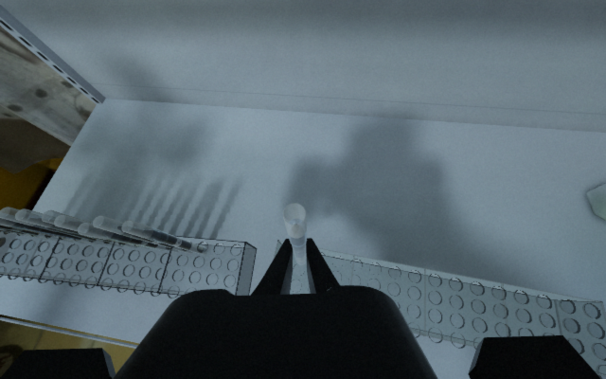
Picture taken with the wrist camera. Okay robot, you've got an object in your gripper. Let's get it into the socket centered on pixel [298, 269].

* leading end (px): (301, 260)
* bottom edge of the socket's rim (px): (298, 275)
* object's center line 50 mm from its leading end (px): (299, 249)
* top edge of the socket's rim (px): (298, 263)
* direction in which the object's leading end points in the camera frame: [0.02, 0.42, 0.91]
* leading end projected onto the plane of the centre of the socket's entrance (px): (303, 263)
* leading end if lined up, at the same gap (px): (295, 267)
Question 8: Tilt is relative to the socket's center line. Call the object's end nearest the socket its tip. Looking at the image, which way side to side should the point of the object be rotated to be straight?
Right
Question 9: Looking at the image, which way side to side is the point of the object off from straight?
Left
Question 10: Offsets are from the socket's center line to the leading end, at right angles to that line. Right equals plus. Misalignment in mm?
5 mm
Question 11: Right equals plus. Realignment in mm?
-5 mm
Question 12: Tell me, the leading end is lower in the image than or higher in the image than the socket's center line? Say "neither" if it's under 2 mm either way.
higher
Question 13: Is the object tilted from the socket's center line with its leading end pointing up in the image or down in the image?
down
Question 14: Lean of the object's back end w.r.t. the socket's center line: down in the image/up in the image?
up
